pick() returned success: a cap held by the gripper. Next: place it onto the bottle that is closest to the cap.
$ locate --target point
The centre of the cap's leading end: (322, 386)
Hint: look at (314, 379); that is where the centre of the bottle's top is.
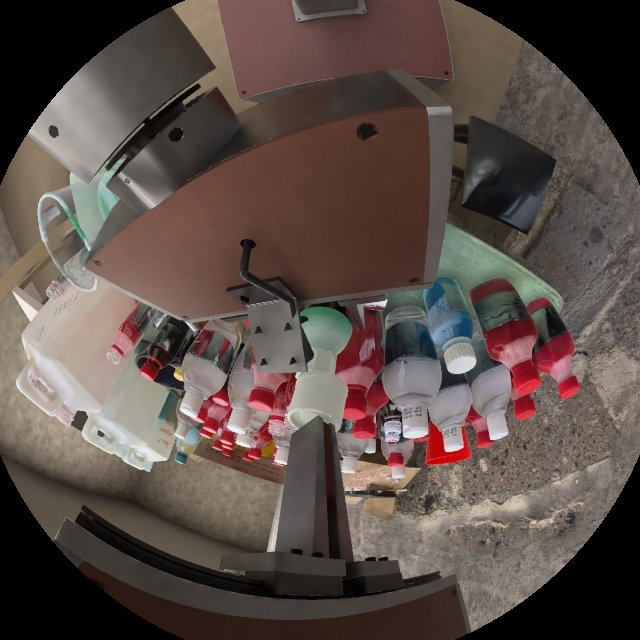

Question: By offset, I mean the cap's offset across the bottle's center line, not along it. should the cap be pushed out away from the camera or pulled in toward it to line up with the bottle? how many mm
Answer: pushed out away from the camera, 11.9 mm
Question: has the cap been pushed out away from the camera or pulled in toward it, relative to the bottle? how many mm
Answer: pulled in toward the camera, 11.9 mm
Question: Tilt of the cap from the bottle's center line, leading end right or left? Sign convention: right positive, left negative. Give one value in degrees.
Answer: 4
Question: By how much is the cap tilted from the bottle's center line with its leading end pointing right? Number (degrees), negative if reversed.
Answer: 4
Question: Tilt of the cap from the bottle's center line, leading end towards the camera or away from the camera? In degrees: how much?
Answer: Away, 8 degrees
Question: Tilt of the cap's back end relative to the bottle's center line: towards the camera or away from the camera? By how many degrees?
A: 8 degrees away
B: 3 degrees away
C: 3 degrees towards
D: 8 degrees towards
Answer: D
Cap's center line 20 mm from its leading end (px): (315, 414)
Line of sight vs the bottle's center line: 60 degrees
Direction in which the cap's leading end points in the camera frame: [0.19, -0.59, 0.79]
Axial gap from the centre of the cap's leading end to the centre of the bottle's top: 10.7 mm
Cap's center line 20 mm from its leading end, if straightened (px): (317, 416)
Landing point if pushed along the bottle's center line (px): (324, 371)
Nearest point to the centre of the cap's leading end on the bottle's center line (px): (311, 393)
